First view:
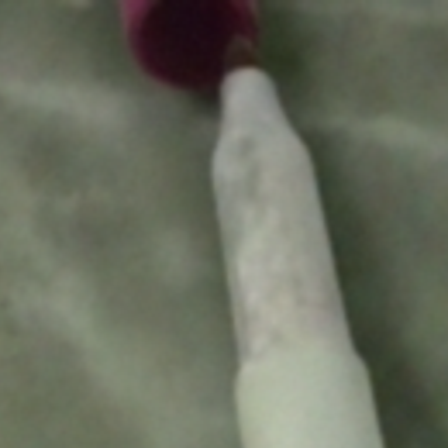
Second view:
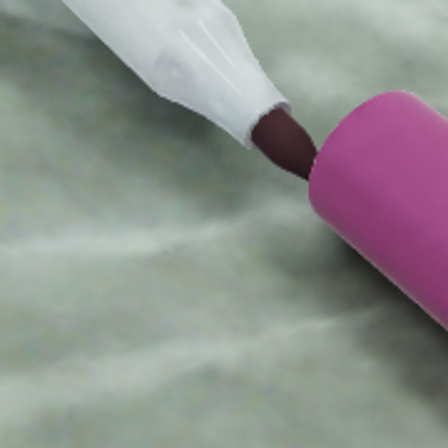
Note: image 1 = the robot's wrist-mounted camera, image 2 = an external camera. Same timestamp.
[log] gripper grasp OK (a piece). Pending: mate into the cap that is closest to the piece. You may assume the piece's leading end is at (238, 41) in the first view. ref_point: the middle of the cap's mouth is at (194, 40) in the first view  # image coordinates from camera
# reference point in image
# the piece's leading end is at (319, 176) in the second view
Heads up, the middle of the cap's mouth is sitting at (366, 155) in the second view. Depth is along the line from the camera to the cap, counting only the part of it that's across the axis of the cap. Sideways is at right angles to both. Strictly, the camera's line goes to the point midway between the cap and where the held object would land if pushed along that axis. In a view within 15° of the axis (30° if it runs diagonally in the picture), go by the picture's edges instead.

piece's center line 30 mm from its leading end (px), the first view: (291, 330)
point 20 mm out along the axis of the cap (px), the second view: (190, 11)
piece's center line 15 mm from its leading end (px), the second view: (186, 44)
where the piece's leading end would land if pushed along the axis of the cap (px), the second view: (327, 183)
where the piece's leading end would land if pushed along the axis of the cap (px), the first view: (236, 32)
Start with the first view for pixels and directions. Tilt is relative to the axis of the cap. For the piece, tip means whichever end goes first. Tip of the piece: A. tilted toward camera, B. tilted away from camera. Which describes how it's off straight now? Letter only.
B
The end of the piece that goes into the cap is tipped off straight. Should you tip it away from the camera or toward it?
toward
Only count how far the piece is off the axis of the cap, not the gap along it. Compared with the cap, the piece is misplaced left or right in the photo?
Right
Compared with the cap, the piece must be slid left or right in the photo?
Left
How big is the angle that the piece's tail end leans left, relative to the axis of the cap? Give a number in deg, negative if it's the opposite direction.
0.9
